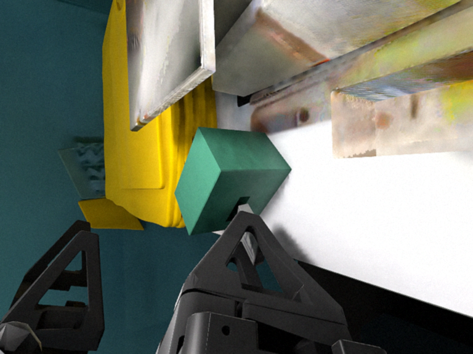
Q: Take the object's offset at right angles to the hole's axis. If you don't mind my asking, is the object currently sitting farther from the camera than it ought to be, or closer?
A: farther
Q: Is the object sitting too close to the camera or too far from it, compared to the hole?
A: Too far
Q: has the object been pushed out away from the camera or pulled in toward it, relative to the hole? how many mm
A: pushed out away from the camera, 2.8 mm
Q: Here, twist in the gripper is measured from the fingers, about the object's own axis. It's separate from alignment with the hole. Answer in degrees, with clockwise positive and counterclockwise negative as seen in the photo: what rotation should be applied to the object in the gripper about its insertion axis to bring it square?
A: +15.9°
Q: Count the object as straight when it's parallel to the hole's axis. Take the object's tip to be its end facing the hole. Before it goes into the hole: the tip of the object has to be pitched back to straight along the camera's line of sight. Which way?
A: Toward the lens
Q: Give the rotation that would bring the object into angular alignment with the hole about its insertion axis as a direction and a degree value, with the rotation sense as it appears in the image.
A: clockwise 16.2 deg
